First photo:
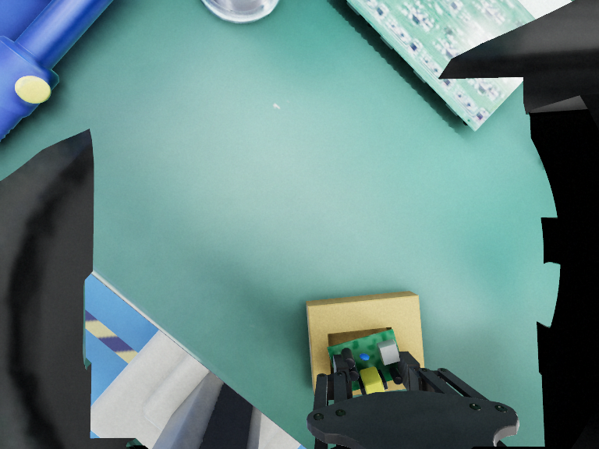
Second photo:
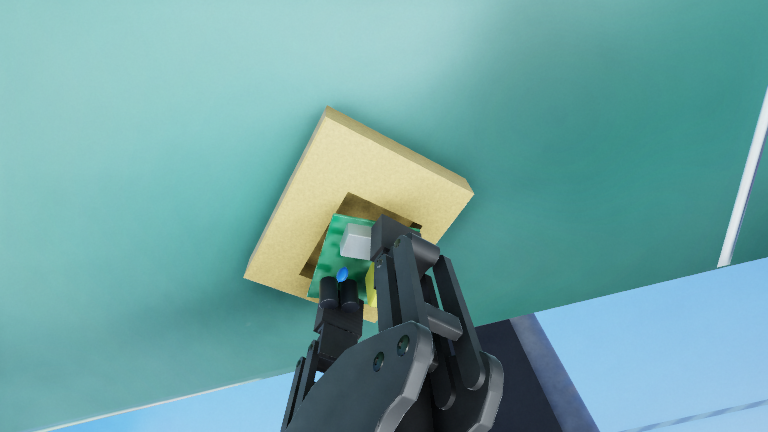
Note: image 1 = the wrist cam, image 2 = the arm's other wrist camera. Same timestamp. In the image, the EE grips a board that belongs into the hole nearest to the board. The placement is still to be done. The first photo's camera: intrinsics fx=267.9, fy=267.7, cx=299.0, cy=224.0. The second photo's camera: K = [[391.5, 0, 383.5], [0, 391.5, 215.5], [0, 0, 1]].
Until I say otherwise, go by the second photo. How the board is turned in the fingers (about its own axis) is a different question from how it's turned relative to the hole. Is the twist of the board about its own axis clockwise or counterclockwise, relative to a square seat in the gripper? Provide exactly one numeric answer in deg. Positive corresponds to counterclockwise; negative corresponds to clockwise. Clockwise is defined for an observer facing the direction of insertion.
13
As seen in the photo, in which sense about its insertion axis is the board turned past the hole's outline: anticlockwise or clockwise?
anticlockwise
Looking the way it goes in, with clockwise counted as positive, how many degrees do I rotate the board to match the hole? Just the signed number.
+12
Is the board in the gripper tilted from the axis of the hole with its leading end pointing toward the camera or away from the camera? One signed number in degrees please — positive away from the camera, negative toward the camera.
-7
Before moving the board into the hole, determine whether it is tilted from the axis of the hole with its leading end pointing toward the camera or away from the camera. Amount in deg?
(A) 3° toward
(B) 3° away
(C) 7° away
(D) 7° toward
D
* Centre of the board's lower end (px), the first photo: [366, 361]
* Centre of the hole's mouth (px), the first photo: [361, 354]
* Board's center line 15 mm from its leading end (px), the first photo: [371, 374]
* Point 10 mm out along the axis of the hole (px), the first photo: [366, 361]
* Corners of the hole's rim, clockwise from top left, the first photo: [327, 333], [391, 326], [395, 375], [331, 383]
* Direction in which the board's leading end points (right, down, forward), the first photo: [0.01, -0.08, 1.00]
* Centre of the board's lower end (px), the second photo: [360, 263]
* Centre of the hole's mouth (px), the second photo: [359, 250]
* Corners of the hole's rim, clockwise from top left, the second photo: [348, 191], [422, 225], [368, 300], [298, 274]
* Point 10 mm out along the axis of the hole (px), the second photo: [360, 265]
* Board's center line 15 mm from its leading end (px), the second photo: [363, 290]
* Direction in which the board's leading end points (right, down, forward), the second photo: [-0.12, -0.62, 0.78]
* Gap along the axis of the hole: 0.94 cm
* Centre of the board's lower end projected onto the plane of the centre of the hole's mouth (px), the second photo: [359, 250]
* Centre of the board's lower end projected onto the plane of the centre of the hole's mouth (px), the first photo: [362, 354]
